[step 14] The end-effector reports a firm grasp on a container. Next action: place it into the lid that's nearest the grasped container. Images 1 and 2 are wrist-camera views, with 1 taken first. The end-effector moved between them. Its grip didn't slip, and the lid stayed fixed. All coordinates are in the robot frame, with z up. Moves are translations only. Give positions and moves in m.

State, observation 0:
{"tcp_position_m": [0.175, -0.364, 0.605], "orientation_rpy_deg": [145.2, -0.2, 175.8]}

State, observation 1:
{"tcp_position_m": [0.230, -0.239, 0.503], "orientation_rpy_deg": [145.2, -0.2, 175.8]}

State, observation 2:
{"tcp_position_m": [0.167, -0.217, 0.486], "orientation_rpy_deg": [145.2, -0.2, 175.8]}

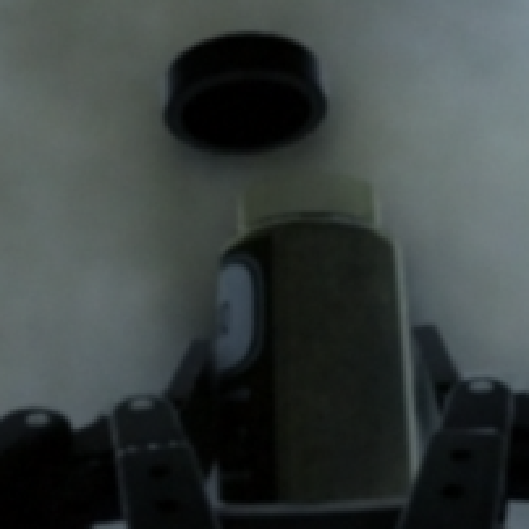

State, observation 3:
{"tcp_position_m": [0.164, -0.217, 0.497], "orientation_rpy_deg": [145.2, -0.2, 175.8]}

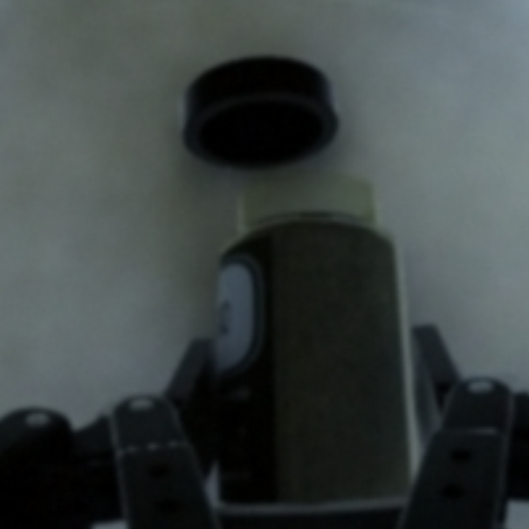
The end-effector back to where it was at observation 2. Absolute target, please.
[0.167, -0.217, 0.486]

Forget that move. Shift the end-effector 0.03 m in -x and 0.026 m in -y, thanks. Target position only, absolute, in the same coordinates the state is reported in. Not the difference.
[0.134, -0.243, 0.497]

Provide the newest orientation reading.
[145.2, -0.2, 175.8]
